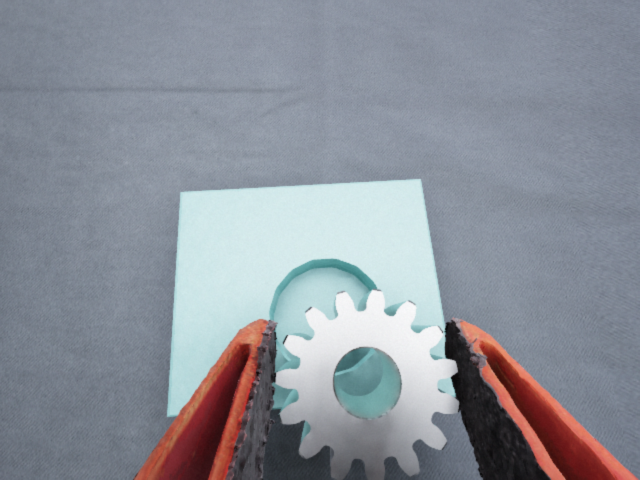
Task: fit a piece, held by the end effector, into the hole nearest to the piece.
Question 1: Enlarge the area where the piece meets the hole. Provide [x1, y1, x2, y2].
[160, 100, 540, 480]
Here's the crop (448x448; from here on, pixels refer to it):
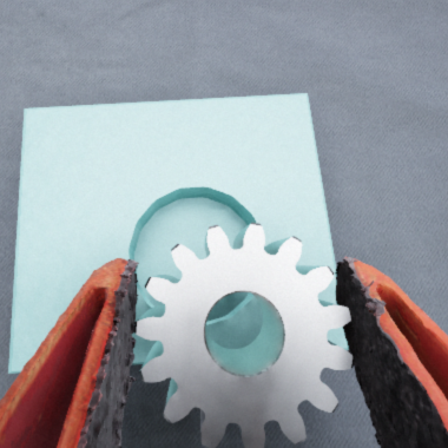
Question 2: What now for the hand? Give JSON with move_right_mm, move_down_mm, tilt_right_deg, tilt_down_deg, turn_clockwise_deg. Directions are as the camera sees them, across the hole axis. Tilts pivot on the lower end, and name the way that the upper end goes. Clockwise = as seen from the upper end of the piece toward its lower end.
{"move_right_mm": -8.2, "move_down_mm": -18.2, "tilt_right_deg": 1, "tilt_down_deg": -4, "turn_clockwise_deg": 0}
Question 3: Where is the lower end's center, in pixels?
[232, 316]
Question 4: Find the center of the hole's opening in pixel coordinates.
[197, 252]
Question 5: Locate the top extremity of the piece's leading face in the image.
[230, 231]
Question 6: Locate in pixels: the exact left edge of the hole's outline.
[128, 252]
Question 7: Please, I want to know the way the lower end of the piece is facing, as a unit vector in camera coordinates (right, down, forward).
[0.02, 0.23, 0.97]
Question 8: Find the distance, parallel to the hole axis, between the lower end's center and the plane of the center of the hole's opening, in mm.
Unclear when looking along the axis: about 19 to 34 mm. A side view would help.
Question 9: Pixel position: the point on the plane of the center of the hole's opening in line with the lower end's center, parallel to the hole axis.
[224, 313]
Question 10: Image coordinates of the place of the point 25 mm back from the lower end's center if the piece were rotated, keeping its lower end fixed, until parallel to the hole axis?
[246, 322]
